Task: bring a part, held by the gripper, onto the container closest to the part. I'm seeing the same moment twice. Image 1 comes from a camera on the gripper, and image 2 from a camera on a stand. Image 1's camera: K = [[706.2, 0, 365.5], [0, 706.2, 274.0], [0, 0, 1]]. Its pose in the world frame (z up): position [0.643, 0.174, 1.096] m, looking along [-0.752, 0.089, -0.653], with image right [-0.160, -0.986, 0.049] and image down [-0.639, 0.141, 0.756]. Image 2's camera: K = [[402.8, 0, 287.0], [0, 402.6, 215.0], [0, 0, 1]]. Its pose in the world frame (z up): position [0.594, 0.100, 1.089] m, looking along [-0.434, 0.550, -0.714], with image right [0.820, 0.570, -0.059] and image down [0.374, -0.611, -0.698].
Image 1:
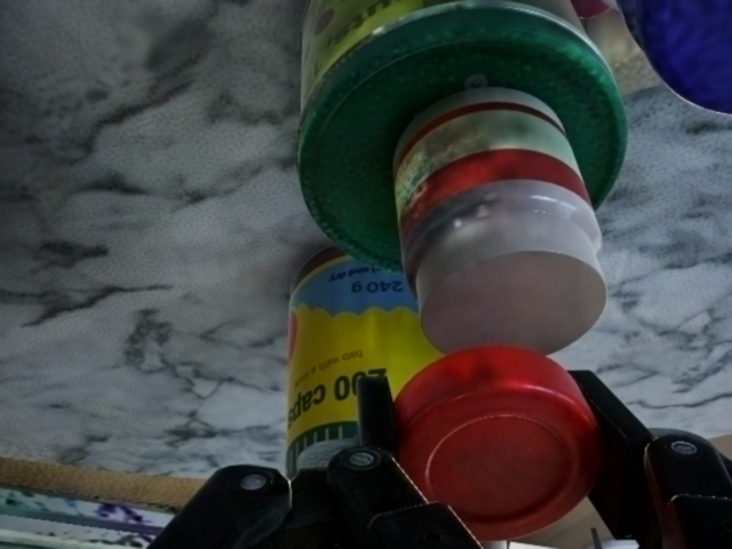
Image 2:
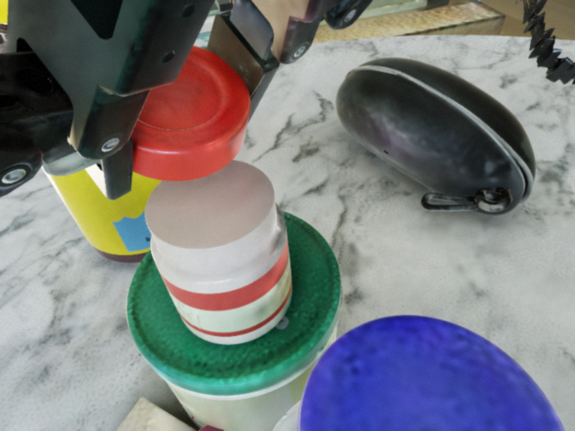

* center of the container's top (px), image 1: (513, 314)
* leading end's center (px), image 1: (485, 426)
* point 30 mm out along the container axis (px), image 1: (543, 442)
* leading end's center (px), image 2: (175, 123)
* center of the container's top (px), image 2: (209, 198)
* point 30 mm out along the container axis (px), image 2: (186, 112)
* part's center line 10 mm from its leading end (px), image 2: (174, 99)
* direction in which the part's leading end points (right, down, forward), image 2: [-0.20, 0.50, 0.84]
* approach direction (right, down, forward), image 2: [0.06, 0.70, 0.71]
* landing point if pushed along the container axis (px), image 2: (187, 163)
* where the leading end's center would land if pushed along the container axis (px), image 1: (474, 366)
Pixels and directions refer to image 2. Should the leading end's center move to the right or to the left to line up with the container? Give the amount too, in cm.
0.4 cm right
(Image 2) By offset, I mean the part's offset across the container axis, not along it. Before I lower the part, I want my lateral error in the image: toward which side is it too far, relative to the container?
The left.
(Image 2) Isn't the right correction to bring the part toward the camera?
Yes
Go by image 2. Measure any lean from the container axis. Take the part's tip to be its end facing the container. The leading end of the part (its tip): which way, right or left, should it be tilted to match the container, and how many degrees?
Right, 10°
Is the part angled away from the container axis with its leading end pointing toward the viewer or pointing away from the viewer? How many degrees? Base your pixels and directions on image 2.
18° away
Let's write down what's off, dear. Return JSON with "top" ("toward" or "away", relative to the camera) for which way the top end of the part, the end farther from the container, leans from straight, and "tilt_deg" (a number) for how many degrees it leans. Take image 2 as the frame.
{"top": "toward", "tilt_deg": 18}
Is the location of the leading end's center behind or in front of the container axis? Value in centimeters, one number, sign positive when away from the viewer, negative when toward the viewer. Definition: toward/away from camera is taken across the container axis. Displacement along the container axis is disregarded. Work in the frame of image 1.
1.8
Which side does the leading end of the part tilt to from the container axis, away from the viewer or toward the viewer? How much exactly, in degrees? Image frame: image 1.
20° away
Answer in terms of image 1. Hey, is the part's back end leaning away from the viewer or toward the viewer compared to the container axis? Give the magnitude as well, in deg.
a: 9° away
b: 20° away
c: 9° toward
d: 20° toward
d
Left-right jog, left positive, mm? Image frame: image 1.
-11 mm
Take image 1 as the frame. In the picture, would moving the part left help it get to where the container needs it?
No
